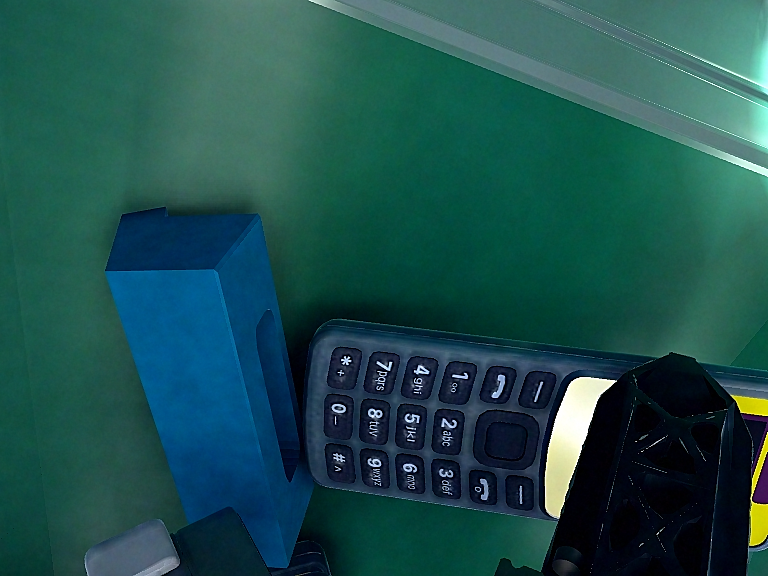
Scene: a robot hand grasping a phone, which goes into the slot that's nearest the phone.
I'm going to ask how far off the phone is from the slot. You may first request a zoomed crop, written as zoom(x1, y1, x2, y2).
zoom(170, 116, 630, 576)
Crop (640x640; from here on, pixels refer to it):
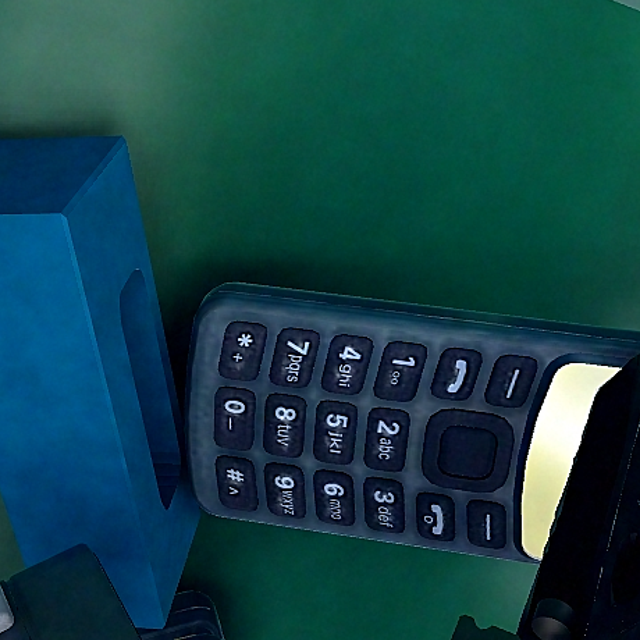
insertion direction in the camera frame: [-0.98, 0.01, 0.18]
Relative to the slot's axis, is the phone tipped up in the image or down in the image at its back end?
down
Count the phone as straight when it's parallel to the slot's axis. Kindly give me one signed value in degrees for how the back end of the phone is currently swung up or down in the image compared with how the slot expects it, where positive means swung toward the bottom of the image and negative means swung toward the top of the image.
+6.6°
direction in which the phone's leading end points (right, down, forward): [-0.99, -0.11, 0.12]
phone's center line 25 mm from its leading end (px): (317, 413)
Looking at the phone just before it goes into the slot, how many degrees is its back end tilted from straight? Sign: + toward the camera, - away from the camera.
-4.7°
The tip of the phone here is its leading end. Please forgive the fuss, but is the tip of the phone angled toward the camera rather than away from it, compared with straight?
Yes
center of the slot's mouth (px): (153, 392)
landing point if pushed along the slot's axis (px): (172, 395)
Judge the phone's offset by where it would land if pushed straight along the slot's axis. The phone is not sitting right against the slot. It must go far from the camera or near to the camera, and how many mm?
Near to the camera, by 11.6 mm.
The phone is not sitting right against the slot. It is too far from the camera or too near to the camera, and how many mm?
Too far from the camera, by 11.6 mm.
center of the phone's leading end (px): (188, 395)
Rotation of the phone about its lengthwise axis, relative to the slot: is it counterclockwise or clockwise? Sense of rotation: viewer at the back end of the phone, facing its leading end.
clockwise
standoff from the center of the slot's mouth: 3.2 mm
